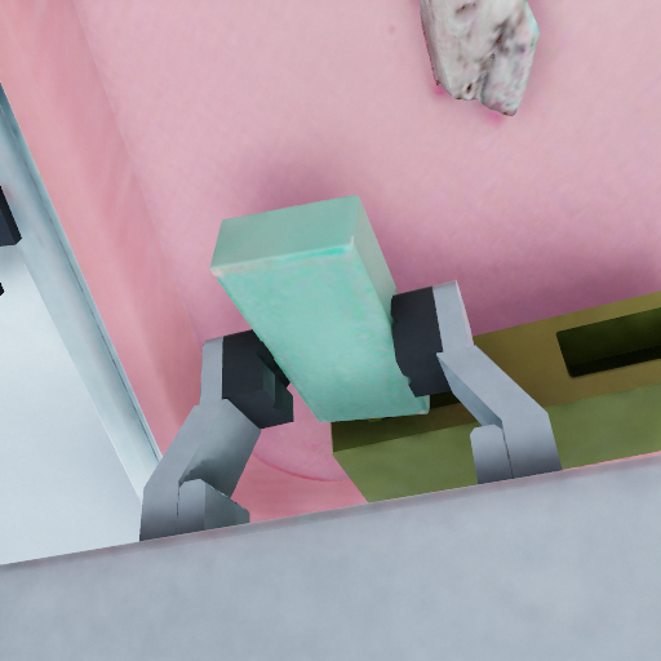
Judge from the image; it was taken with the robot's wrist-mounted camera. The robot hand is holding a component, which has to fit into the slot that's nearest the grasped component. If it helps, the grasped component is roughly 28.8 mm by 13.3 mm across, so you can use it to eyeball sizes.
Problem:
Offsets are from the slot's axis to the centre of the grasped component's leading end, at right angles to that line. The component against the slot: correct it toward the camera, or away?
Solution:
away
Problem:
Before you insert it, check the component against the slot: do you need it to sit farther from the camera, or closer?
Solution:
Farther
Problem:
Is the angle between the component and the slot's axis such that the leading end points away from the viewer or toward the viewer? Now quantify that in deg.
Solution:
1 degree toward
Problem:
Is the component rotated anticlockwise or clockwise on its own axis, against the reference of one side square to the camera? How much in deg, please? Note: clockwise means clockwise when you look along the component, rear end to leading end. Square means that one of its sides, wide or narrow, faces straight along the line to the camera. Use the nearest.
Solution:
28 degrees clockwise
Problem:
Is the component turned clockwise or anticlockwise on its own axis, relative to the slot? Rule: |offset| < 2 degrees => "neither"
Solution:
Clockwise
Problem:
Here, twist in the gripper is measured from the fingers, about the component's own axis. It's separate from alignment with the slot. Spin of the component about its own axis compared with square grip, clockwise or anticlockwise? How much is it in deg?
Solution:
7 degrees clockwise
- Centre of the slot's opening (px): (419,387)
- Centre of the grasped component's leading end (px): (374,396)
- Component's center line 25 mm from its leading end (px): (343,341)
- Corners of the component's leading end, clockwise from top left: (323,379), (430,368), (429,414), (318,423)
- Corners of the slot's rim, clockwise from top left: (363,377), (470,352), (481,397), (368,422)
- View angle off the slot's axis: 33 degrees
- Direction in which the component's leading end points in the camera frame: [0.32, 0.57, 0.76]
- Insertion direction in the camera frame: [0.32, 0.56, 0.76]
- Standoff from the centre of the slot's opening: 7 mm
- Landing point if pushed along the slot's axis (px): (381,410)
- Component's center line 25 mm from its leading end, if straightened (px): (344,342)
